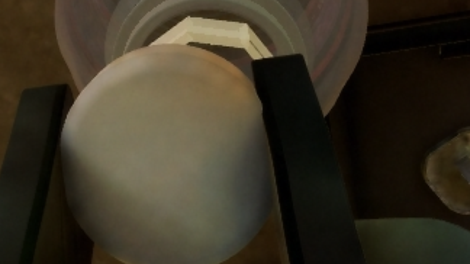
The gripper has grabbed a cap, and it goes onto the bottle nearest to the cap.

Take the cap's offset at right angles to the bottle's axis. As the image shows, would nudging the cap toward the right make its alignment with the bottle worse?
No
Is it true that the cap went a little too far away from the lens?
Yes
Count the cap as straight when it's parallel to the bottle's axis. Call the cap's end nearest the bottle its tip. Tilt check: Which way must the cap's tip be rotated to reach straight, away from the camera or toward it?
The tip must be rotated 15° toward the camera.
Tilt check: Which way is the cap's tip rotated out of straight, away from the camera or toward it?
The tip is rotated 15° away from the camera.
